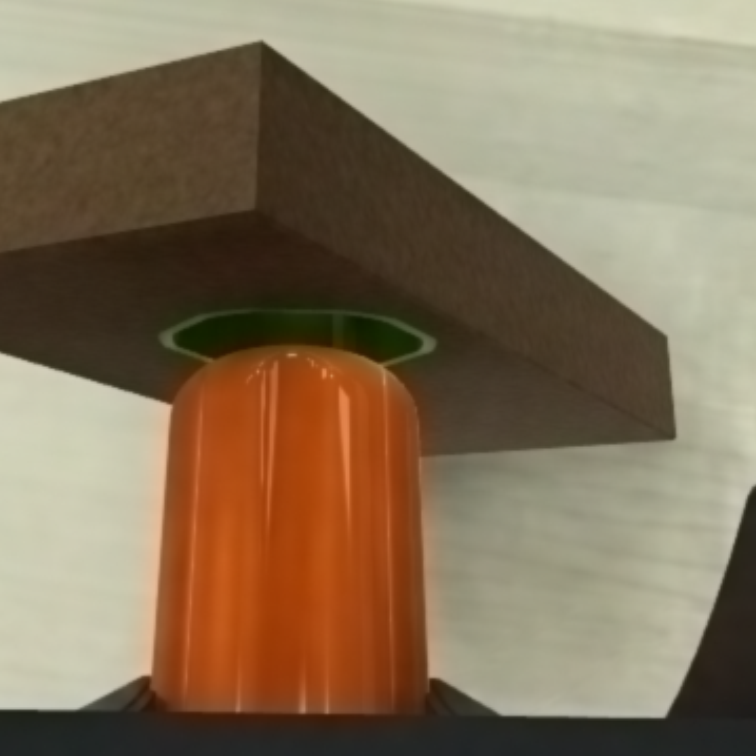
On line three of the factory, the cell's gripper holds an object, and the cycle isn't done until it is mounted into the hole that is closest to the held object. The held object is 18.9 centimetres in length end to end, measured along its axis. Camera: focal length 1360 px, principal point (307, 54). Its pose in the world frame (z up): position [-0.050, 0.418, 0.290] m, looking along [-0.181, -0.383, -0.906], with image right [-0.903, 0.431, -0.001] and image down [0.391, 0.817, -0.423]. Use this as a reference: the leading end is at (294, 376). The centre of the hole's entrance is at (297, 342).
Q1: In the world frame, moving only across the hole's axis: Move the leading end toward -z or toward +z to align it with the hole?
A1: -z
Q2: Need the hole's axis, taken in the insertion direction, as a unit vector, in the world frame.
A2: [-0.45, -0.89, 0.00]
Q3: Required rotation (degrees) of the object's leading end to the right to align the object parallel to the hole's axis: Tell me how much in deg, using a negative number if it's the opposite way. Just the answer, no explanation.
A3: 0.4
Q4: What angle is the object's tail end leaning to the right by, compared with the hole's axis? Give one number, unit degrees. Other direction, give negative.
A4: 0.4
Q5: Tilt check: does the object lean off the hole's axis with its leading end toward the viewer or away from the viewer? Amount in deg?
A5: 10.5° away
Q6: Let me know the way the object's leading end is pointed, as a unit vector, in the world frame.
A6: [-0.43, -0.88, -0.18]
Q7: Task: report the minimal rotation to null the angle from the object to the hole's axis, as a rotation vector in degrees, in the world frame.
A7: [-9, 5, -1]
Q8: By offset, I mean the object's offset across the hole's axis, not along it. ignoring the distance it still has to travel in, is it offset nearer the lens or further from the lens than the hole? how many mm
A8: nearer the lens, 20.4 mm
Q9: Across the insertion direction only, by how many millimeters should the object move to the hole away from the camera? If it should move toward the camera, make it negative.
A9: +20.4 mm
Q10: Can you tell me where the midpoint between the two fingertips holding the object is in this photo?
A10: (280, 711)
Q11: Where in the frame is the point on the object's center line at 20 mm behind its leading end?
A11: (291, 547)
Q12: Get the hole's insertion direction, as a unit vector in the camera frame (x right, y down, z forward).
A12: [0.02, -0.91, 0.42]
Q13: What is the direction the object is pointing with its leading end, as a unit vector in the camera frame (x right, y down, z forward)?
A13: [0.01, -0.81, 0.58]
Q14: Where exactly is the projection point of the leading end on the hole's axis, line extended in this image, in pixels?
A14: (295, 408)
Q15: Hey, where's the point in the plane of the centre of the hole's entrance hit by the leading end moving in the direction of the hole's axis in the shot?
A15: (296, 304)
